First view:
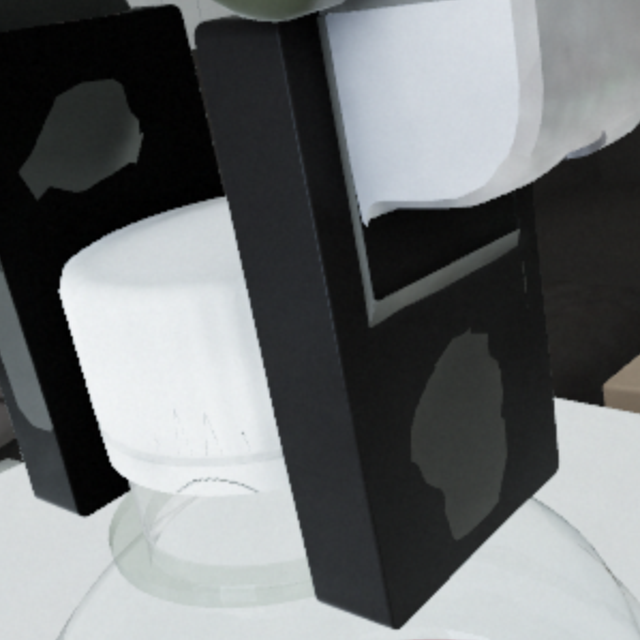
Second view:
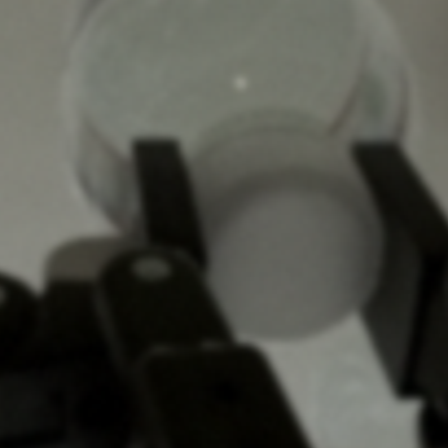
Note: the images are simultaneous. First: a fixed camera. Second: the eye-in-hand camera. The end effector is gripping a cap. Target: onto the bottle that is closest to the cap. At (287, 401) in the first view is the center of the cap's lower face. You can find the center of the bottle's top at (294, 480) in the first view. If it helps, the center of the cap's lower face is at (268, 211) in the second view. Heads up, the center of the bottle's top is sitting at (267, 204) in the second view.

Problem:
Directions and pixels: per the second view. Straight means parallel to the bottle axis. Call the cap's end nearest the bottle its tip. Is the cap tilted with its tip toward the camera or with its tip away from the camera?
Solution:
It's tilted 2° with its tip toward the camera.
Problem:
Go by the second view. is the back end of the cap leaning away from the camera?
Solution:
yes
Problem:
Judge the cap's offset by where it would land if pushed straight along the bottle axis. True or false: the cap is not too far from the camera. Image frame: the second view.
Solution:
True
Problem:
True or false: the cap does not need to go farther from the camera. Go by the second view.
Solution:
False
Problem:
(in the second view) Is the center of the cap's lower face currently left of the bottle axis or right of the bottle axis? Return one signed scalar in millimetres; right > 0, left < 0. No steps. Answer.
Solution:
0
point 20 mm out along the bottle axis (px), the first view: (241, 243)
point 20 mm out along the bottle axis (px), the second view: (287, 267)
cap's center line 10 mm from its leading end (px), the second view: (279, 244)
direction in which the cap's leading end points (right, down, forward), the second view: [0.00, -0.36, 0.93]
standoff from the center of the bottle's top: 6 mm
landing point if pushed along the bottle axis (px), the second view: (262, 193)
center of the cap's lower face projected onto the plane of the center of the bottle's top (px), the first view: (302, 468)
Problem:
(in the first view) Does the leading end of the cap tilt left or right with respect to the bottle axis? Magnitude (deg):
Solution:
1° right
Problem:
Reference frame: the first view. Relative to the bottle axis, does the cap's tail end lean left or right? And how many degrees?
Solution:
1° left
